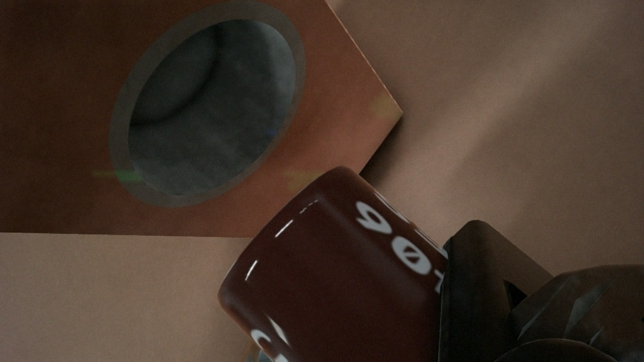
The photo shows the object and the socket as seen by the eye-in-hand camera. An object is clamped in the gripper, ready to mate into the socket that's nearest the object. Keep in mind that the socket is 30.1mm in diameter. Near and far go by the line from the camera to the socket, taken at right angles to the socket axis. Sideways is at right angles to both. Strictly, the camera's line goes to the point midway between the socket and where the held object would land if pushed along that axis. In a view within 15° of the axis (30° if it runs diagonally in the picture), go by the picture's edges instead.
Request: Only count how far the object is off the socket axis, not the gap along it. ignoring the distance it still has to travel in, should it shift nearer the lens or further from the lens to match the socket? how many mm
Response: nearer the lens, 9.8 mm
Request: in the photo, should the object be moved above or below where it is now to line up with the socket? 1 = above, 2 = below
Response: 1
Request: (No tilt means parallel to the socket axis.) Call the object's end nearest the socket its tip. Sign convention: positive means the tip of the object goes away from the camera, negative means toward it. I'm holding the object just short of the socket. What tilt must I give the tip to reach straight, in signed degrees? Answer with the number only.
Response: 13
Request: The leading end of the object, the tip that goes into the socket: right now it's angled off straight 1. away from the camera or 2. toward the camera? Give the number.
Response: 2
